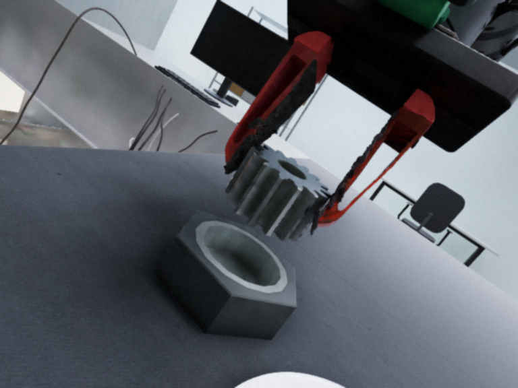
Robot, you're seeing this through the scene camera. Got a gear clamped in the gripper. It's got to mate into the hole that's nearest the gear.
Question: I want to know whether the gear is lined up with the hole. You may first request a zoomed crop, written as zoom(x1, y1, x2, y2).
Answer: zoom(130, 120, 320, 310)
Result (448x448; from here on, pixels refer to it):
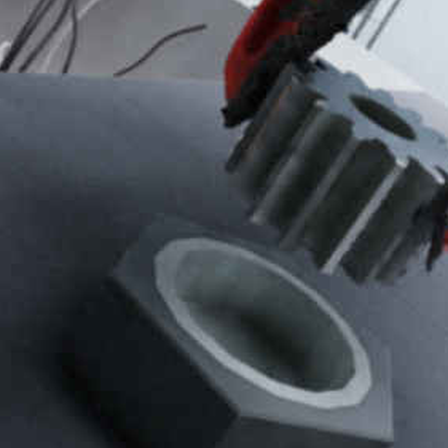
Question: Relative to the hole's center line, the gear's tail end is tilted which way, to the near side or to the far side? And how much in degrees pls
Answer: Near side, 4 degrees
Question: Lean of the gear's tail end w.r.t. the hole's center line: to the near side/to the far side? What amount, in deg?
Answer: Near side, 4 degrees
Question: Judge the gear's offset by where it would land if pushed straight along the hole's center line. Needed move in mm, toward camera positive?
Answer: 3.3 mm
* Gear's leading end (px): (315, 217)
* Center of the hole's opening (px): (266, 315)
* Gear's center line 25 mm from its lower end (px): (382, 117)
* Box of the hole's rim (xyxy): [173, 249, 354, 391]
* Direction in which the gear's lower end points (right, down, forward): [-0.51, 0.79, 0.34]
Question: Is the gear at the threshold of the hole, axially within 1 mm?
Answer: No
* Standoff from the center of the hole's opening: 22.5 mm
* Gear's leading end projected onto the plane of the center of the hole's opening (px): (258, 301)
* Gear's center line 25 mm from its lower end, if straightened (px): (382, 115)
